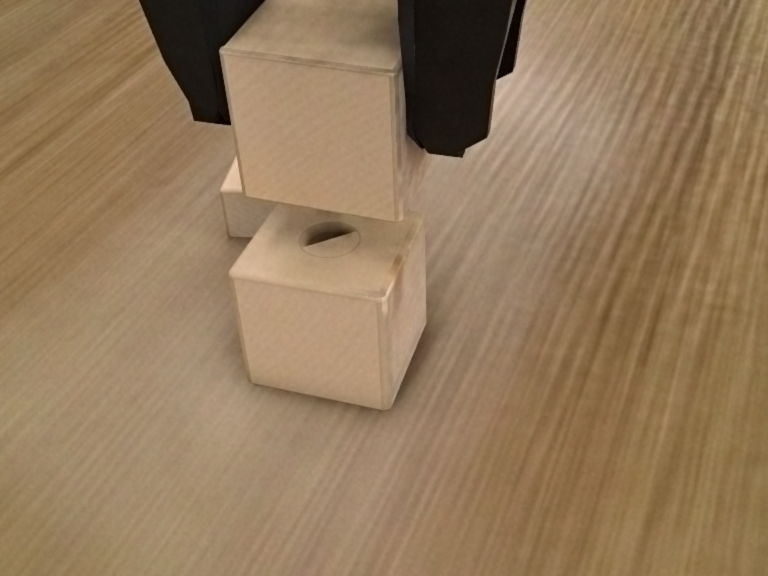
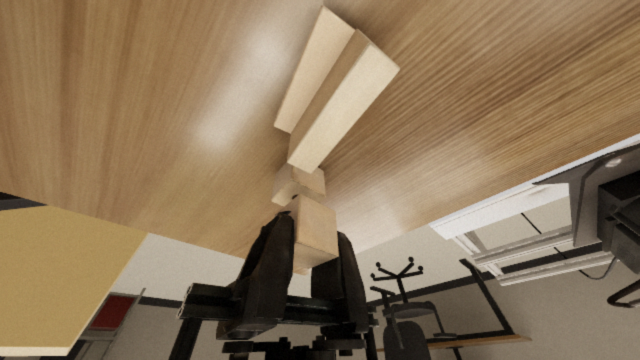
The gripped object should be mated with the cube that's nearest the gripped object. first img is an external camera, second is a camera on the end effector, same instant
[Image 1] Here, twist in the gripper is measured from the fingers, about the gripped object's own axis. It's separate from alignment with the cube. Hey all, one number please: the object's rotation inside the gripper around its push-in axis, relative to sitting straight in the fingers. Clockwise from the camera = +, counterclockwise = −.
2°

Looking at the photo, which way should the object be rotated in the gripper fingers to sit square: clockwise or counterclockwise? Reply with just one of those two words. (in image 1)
counterclockwise

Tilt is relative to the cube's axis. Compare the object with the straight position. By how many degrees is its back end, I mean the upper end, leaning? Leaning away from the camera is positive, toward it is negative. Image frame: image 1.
-3°

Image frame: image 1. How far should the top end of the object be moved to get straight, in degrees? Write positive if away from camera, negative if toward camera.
+3°

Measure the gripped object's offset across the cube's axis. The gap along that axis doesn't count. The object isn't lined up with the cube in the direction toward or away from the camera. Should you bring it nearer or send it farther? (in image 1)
Nearer

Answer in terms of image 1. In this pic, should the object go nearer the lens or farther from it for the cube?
Nearer

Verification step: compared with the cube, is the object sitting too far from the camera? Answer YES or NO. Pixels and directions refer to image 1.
YES

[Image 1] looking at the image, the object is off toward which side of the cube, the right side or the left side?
the right side
